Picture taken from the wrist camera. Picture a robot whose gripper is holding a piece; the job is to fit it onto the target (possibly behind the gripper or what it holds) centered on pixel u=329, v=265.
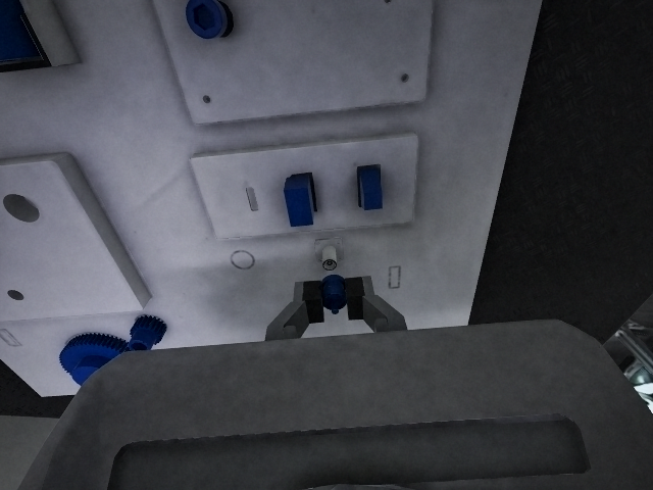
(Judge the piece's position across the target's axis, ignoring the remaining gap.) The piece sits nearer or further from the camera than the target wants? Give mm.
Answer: Further, 4 mm.
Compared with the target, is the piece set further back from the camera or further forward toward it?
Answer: Further back
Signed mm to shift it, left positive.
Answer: 2 mm
